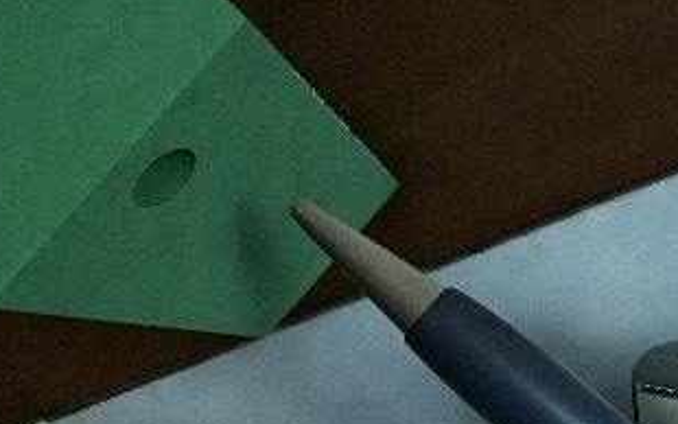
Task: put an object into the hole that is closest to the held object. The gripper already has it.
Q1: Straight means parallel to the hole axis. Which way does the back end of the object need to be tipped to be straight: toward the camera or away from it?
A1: The back end needs to be tipped toward the camera.
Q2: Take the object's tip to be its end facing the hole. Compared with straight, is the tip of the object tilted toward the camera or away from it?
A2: The tip is tilted 10° toward the camera.
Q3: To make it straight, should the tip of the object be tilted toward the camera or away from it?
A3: The tip should be tilted 10° away from the camera.
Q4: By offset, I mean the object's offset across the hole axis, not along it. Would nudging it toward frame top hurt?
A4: Yes
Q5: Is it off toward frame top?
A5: Yes
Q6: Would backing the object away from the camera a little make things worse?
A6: Yes
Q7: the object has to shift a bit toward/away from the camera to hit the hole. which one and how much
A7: toward, 3.0 mm
